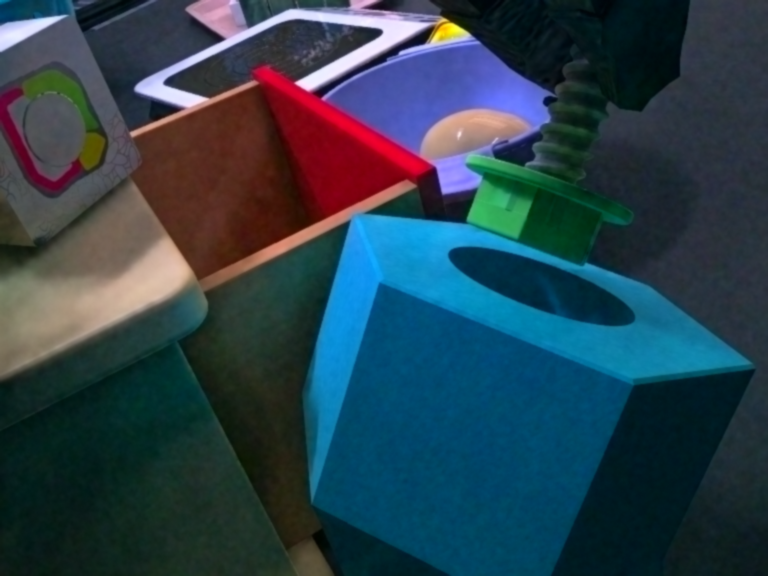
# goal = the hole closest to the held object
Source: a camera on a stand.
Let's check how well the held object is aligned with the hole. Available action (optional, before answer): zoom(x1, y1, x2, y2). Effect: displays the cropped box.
zoom(328, 0, 768, 440)
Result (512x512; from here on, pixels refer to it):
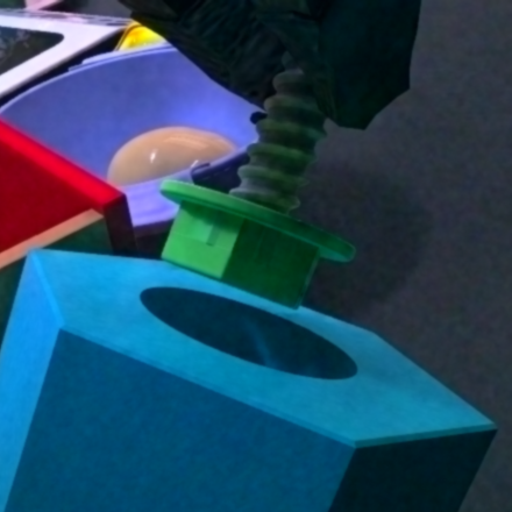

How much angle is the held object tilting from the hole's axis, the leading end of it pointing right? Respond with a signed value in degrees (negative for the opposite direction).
-1

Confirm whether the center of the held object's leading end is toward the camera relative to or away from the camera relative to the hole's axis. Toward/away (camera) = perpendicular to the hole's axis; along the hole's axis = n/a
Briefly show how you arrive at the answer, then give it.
Leading end at (230, 285), hole at (247, 329)
Gap along the axis ≈ 4.7 mm
Pushed straight in, it lands at (221, 310)
Its miss has a component of 8.7 px away from the camera
Scale that way ≈ 1.36 px/mm
Offset = 8.7 / 1.36 = 6.4 mm
=> Away

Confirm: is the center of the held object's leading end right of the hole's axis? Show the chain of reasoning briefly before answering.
Leading end at (230, 285), hole at (247, 329)
Gap along the axis ≈ 4.7 mm
Pushed straight in, it lands at (221, 310)
Its miss has a component of 31.0 px left
Scale that way ≈ 5.99 px/mm
Offset = 31.0 / 5.99 = 5.2 mm
=> No

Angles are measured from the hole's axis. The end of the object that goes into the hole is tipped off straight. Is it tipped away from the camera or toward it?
toward

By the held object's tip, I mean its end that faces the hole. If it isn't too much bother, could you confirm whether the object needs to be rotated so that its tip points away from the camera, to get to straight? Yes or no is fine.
Yes
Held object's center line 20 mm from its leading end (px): (273, 175)
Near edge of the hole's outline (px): (238, 358)
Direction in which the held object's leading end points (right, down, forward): [-0.35, 0.93, 0.11]
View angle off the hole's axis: 76 degrees
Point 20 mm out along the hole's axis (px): (290, 214)
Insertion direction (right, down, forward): [-0.28, 0.91, 0.30]
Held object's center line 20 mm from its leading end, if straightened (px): (270, 173)
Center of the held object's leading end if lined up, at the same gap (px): (257, 303)
